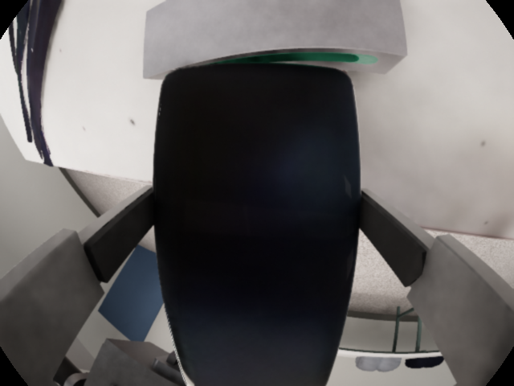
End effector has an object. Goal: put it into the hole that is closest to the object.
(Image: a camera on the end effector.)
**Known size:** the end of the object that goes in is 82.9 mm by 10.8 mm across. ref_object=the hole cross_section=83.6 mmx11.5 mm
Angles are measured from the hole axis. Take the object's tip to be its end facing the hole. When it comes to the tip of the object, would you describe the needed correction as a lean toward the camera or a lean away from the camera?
Toward

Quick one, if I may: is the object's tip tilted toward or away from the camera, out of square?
Away

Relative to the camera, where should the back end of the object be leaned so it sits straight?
Away from the camera

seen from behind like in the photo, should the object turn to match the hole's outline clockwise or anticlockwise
anticlockwise
